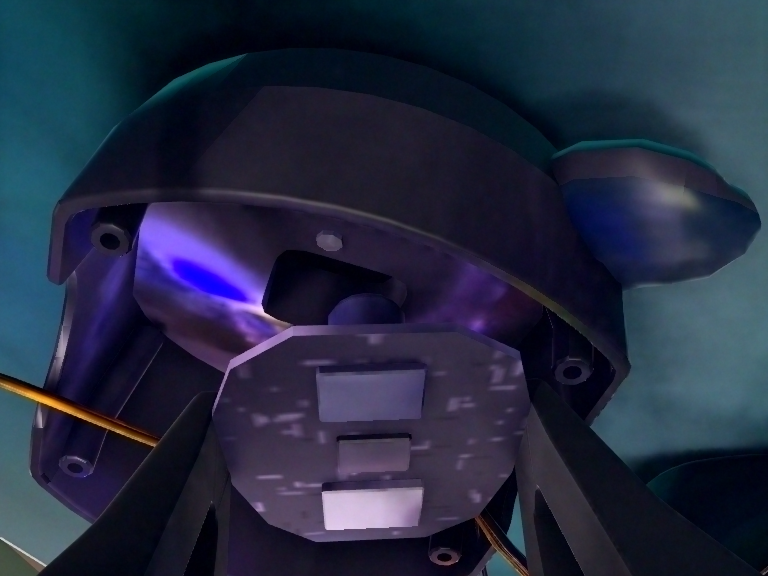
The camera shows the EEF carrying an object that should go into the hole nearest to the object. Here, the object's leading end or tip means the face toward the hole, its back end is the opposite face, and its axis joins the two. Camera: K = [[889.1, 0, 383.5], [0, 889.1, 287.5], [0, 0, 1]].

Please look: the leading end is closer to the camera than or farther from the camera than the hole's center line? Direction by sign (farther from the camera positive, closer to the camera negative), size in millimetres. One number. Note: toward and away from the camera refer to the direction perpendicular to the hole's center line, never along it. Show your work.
Leading end at (365, 311), hole at (332, 299)
Gap along the axis ≈ 1.8 mm
Pushed straight in, it lands at (367, 302)
Its miss has a component of 4.0 px closer to the camera
Scale that way ≈ 3.52 px/mm
Offset = 4.0 / 3.52 = 1.1 mm
Final answer: -1.1

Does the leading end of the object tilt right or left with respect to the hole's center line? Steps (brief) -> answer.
Leading end at (365, 311)
20 mm back along its center line: (371, 426)
If it were straight, that would be at (345, 426)
The difference has a component of 26.1 px right
At about 6.97 px/mm, that's 26.1 / 6.97 = 3.7 mm
Its back end leans asin(3.7 / 20) = 11° that way, so its leading end points left
Final answer: left

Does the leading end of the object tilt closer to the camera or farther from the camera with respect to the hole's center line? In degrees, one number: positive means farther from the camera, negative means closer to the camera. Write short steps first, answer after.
If it were straight, the object would be seen about 57° from end-on
It's seen about 56° from end-on
Its back end leans 57 - 56 = 1° closer to the camera, so its leading end points farther from the camera
Final answer: 1
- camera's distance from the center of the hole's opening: 14.1 cm
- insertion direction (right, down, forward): [0.14, -0.81, 0.57]
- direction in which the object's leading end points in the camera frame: [-0.05, -0.81, 0.58]
